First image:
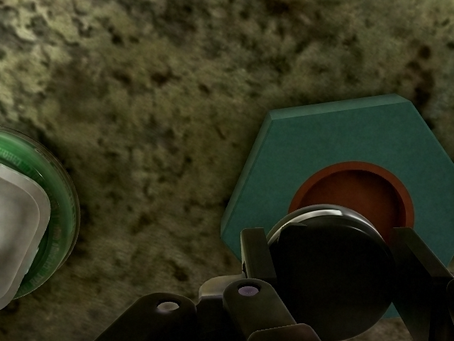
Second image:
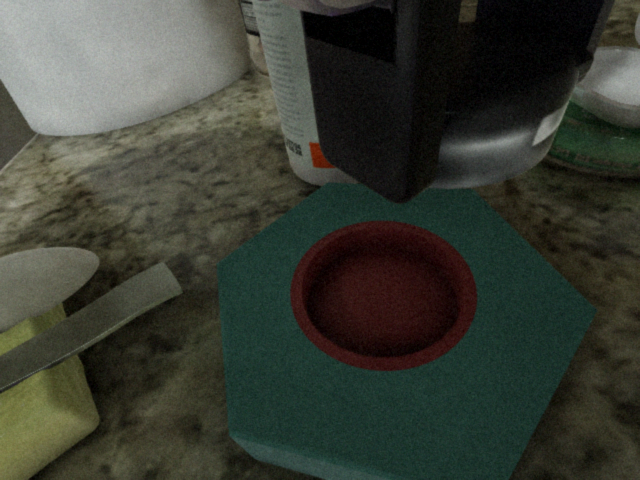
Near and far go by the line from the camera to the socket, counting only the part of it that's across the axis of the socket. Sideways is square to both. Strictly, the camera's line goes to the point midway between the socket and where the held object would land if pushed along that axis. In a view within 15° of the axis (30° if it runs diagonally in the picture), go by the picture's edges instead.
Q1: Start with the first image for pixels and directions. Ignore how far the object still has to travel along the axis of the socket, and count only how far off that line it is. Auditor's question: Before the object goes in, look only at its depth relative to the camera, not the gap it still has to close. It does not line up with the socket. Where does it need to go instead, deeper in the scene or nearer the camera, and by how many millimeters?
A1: Deeper in the scene, 8.5 mm

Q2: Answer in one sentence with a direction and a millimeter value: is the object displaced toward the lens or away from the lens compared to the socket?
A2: It is displaced 8.5 mm toward the lens.

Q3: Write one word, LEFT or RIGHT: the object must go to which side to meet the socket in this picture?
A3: RIGHT

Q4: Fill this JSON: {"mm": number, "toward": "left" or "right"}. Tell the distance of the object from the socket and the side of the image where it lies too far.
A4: {"mm": 14.8, "toward": "left"}
